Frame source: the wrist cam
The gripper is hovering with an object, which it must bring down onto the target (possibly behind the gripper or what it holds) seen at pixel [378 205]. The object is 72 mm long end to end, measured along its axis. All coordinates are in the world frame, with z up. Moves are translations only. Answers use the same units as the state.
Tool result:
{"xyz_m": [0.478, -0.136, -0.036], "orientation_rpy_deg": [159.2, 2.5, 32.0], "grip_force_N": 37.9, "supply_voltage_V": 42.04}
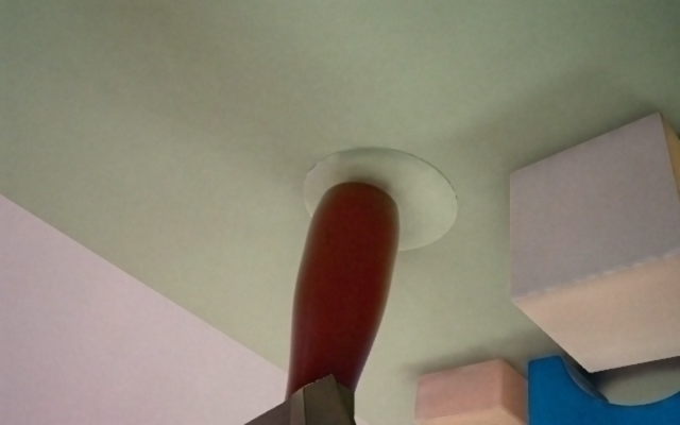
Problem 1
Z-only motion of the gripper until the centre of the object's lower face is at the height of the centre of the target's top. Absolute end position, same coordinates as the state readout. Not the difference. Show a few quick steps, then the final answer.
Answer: Now at [0.478, -0.136, -0.036]
Move by [0.000, 0.000, -0.003]
x: 0.478 + 0.000 = 0.478
y: -0.136 + 0.000 = -0.136
z: -0.036 - 0.003 = -0.039
So: [0.478, -0.136, -0.039]
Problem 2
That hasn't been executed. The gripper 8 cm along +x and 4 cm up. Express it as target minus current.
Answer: [0.080, 0.000, 0.040]
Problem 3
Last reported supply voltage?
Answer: 42.04 V
